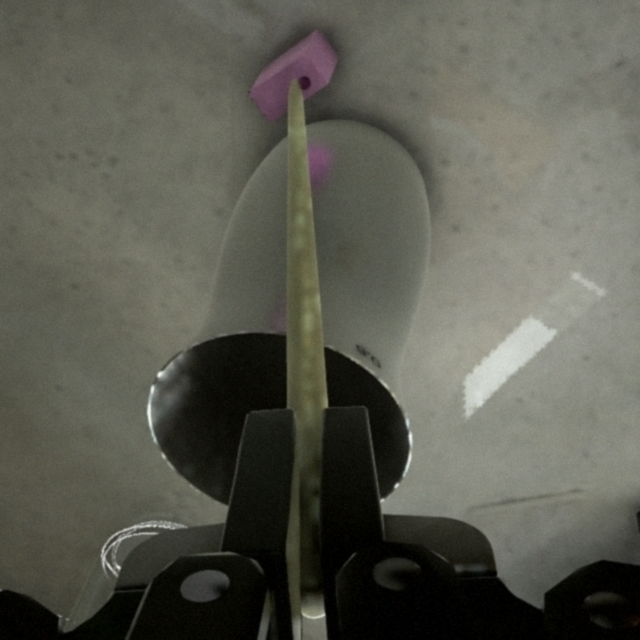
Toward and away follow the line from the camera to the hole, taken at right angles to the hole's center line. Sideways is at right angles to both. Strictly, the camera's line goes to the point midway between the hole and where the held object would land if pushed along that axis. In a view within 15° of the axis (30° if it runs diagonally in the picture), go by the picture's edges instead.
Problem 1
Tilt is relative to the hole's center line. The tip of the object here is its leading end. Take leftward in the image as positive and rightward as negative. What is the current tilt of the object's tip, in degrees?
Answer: 9°

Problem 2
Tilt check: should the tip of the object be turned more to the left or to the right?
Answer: right

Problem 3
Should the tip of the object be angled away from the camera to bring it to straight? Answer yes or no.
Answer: no

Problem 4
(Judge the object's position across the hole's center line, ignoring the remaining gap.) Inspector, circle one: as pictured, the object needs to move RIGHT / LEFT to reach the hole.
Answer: Right

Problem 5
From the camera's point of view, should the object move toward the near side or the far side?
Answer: Toward the far side.

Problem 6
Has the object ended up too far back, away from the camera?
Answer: No
